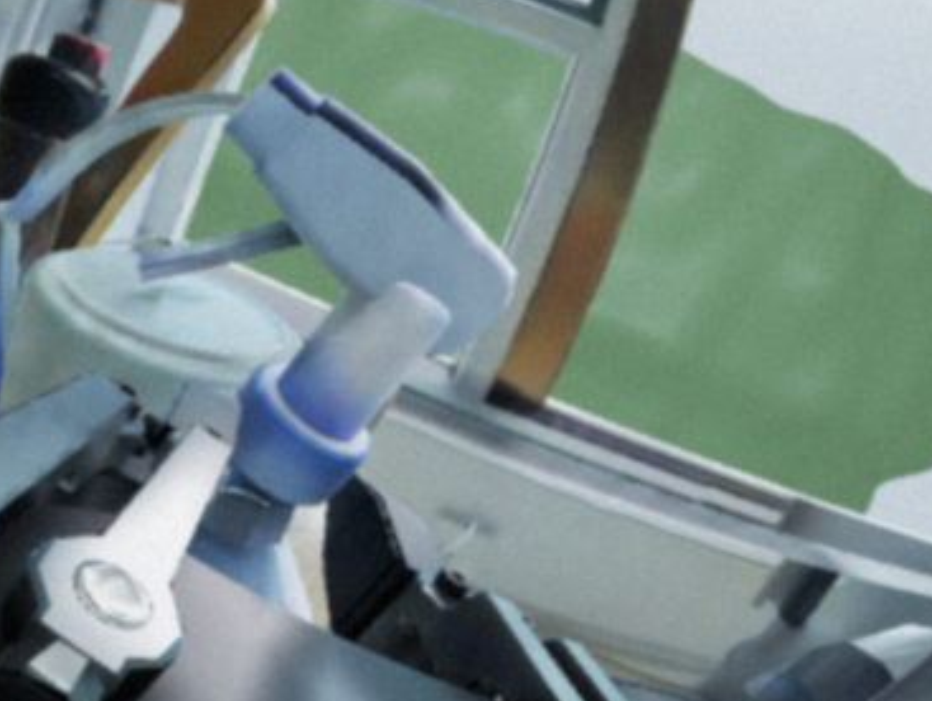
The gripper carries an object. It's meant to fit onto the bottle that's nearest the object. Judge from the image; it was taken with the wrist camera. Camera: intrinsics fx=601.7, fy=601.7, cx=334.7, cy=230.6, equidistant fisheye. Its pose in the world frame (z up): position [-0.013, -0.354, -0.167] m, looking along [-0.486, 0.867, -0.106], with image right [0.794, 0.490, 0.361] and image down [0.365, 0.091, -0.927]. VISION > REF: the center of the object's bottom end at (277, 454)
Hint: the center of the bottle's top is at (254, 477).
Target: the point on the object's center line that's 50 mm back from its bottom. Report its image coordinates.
(410, 291)
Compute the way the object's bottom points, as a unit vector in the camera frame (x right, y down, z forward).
[-0.59, 0.79, 0.16]
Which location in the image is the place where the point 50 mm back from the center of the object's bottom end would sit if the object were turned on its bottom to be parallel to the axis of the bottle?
(355, 258)
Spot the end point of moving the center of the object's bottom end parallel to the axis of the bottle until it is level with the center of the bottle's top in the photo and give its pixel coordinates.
(260, 494)
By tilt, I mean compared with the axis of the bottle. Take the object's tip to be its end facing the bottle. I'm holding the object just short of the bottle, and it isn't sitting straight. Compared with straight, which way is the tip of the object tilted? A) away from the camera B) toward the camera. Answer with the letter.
A
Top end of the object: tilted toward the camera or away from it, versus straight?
Toward
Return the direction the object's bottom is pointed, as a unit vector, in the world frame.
[-0.26, -0.08, -0.96]
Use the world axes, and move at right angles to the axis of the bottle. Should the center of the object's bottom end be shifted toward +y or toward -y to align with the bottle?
+y
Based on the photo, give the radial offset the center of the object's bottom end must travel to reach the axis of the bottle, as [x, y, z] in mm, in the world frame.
[-5.5, 4.2, 0.0]
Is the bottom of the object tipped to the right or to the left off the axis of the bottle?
Left
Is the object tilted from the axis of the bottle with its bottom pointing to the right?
No
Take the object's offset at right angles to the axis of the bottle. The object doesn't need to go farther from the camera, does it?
Yes, it does.
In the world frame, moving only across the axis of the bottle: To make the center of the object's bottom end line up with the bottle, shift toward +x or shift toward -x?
-x
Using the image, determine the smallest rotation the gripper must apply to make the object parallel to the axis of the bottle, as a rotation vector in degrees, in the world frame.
[5, -15, 0]
